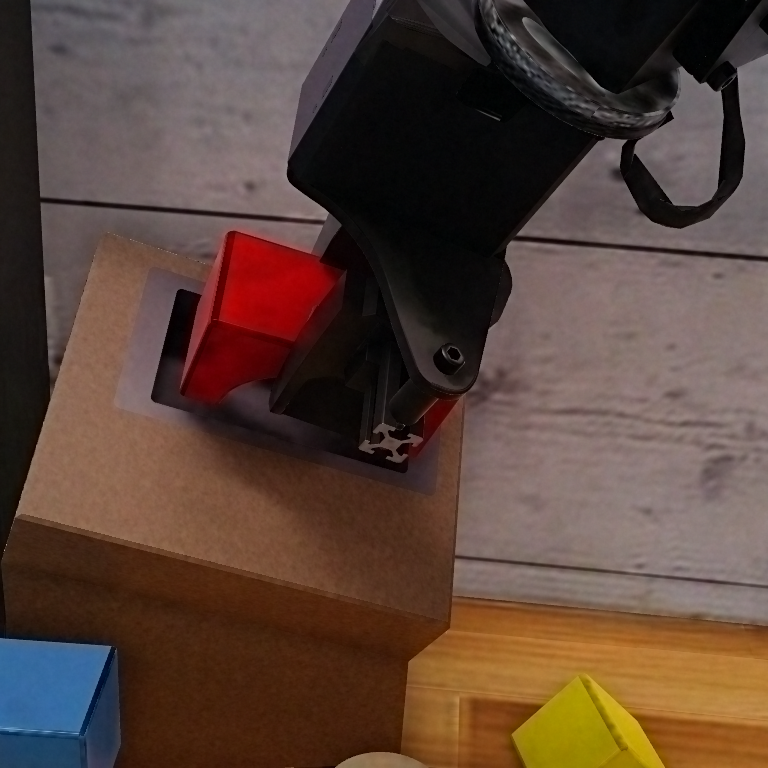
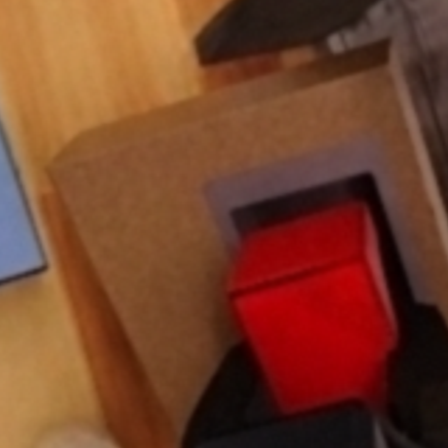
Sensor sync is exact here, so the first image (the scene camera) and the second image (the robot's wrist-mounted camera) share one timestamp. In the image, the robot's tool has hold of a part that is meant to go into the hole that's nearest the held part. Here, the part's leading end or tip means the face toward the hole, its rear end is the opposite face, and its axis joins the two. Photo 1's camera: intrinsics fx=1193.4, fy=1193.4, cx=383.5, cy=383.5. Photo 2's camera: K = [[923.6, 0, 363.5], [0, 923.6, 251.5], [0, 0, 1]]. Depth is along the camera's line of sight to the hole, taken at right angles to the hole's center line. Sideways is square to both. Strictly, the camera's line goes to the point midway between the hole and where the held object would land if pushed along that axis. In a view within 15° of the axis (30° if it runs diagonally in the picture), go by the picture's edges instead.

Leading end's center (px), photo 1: (306, 380)
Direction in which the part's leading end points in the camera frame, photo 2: [0.00, -0.40, 0.92]
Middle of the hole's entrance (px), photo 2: (344, 312)
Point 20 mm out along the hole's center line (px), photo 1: (318, 338)
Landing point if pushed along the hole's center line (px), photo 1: (303, 385)
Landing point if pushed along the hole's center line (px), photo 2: (346, 324)
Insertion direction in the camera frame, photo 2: [0.06, -0.44, 0.90]
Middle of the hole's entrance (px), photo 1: (291, 380)
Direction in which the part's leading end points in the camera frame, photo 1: [-0.36, 0.55, 0.75]
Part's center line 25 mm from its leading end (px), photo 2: (343, 386)
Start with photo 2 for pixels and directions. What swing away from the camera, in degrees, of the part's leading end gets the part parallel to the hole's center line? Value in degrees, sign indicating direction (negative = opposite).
-2.7
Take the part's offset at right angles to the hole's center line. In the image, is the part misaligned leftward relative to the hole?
No
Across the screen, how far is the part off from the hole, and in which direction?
1.0 mm to the right
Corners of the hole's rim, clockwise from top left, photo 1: (177, 287), (417, 362), (407, 474), (149, 400)
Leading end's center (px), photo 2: (345, 329)
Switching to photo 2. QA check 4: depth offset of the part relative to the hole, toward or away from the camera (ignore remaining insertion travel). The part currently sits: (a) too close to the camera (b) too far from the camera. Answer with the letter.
b
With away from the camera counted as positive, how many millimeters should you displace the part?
-3.0 mm
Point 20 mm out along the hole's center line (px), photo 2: (337, 358)
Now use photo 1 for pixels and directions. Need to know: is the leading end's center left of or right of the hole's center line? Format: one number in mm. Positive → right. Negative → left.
3.1
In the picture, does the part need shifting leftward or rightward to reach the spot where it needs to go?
It needs shifting leftward.
